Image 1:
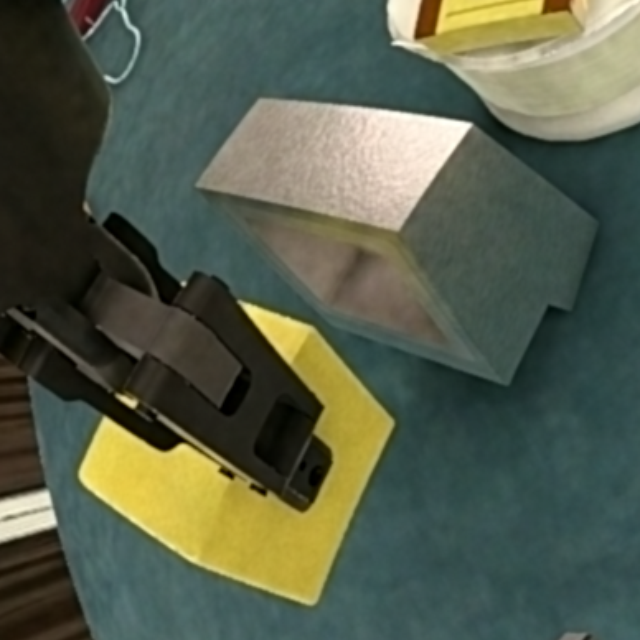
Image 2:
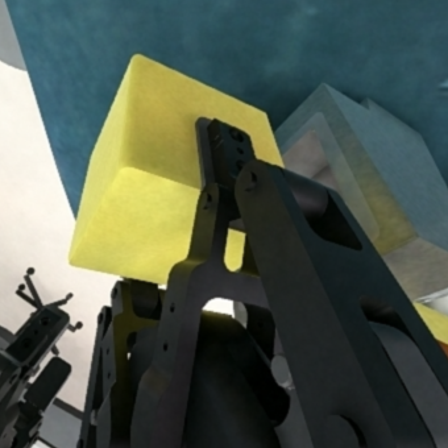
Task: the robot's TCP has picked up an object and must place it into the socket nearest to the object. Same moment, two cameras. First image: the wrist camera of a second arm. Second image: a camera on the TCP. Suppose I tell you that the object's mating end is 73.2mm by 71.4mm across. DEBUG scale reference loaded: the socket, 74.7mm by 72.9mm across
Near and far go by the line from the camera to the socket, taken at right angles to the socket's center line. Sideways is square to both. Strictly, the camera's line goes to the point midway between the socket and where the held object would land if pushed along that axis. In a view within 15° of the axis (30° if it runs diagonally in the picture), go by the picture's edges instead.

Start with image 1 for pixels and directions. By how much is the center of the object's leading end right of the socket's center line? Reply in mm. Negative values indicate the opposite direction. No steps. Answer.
-7.9
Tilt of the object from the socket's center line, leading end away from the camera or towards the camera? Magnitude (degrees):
4° away
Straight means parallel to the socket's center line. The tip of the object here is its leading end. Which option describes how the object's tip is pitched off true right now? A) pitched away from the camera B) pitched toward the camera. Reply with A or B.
A
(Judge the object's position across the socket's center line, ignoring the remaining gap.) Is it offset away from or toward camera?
Toward
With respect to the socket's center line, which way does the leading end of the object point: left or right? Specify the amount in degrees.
4° right
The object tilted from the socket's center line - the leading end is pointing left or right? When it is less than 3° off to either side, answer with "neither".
Right
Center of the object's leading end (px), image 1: (290, 351)
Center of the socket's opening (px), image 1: (349, 284)
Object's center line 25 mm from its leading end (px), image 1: (254, 416)
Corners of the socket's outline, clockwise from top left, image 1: (238, 215), (381, 251), (459, 351), (328, 307)
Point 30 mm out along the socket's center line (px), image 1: (310, 357)
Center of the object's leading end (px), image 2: (235, 203)
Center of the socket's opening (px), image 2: (280, 209)
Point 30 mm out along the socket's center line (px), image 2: (237, 190)
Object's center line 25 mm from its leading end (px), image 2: (194, 188)
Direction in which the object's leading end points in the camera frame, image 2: [0.89, 0.31, 0.34]
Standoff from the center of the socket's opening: 32.9 mm
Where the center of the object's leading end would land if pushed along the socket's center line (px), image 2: (284, 224)
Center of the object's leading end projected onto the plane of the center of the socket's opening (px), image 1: (335, 269)
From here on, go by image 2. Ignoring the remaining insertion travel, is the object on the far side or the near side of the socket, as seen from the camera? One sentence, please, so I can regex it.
It is on the near side.
